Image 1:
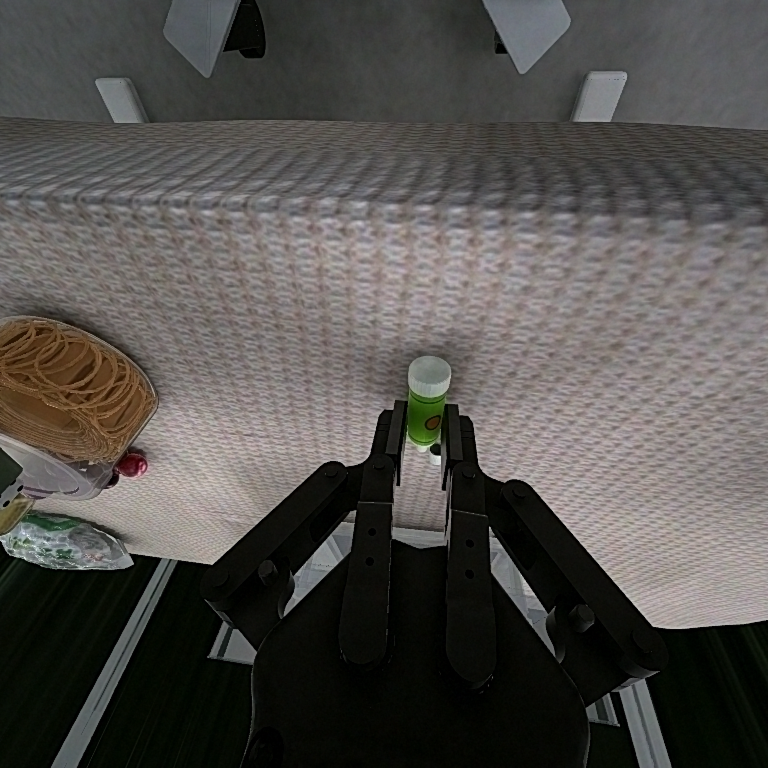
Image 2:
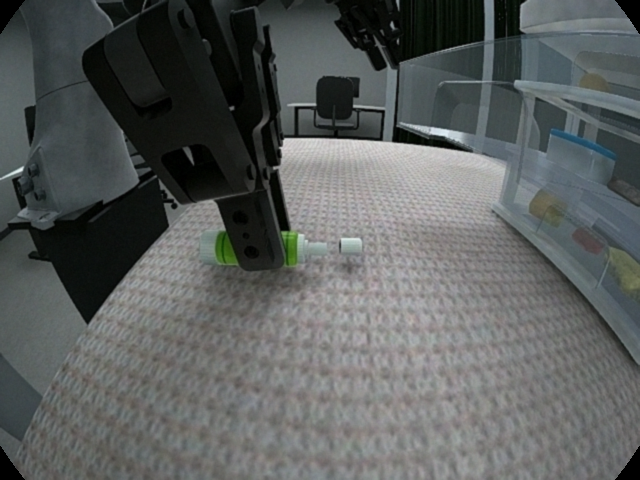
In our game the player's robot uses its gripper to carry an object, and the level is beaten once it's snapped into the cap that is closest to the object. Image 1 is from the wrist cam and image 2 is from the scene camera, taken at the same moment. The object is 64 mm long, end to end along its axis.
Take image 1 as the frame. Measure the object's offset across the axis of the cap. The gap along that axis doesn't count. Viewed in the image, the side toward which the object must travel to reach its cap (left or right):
Right
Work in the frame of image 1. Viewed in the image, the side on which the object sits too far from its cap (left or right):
Left
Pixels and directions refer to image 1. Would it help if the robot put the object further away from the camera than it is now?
Yes
